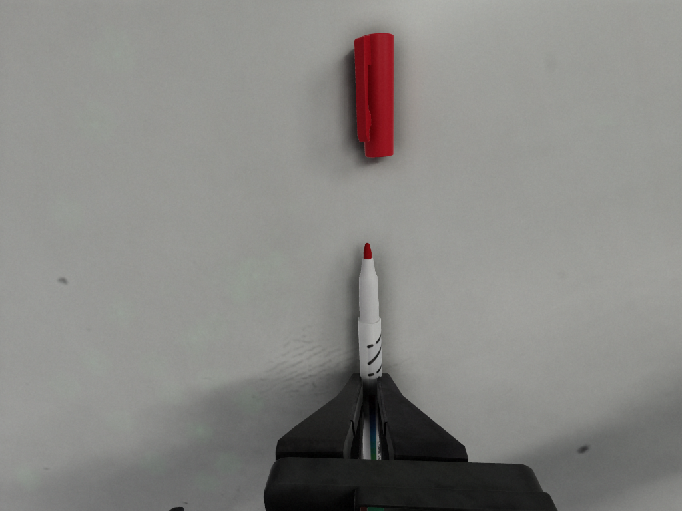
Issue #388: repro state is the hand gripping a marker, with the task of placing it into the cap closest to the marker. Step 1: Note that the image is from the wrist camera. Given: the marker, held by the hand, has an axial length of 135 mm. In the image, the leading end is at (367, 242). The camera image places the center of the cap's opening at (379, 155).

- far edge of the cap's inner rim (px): (378, 154)
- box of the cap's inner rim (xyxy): [367, 154, 391, 157]
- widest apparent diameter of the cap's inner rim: 25 px
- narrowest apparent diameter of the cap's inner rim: 3 px
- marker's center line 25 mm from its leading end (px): (368, 297)
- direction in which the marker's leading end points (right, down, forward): [-0.05, -0.95, -0.32]
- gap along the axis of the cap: 34.2 mm
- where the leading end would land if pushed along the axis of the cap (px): (363, 157)

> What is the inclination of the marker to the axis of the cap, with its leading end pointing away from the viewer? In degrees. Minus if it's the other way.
2

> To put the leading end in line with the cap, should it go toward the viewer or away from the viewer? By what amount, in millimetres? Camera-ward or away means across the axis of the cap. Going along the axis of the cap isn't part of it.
Unclear from this view: somewhere between 4.0 mm toward and 12.0 mm away. A closer look or another angle would help.

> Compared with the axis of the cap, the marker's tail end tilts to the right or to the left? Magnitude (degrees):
1° left

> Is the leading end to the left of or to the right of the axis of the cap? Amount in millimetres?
6.0 mm left

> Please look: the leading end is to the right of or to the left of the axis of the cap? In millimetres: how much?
6.0 mm left
